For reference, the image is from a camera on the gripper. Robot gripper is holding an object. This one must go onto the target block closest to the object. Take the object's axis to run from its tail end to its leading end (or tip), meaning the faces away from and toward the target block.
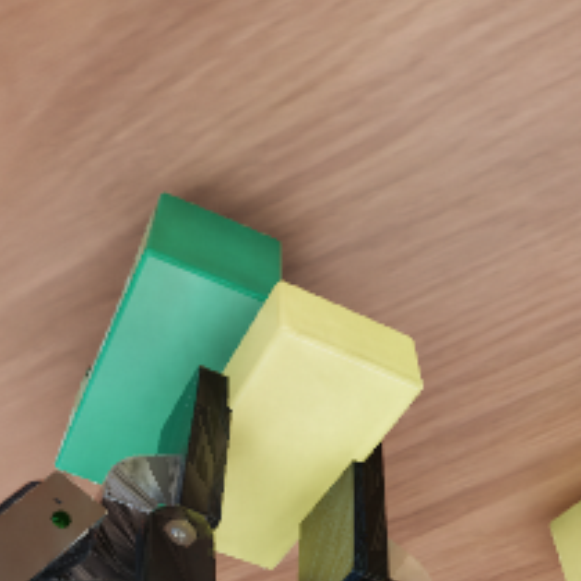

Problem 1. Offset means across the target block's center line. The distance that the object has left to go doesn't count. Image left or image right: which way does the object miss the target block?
Image right

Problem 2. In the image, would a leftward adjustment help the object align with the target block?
Yes

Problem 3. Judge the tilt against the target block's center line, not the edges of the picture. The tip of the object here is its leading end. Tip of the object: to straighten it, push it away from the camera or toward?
Away

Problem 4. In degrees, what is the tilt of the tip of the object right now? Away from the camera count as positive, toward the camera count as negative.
-7°
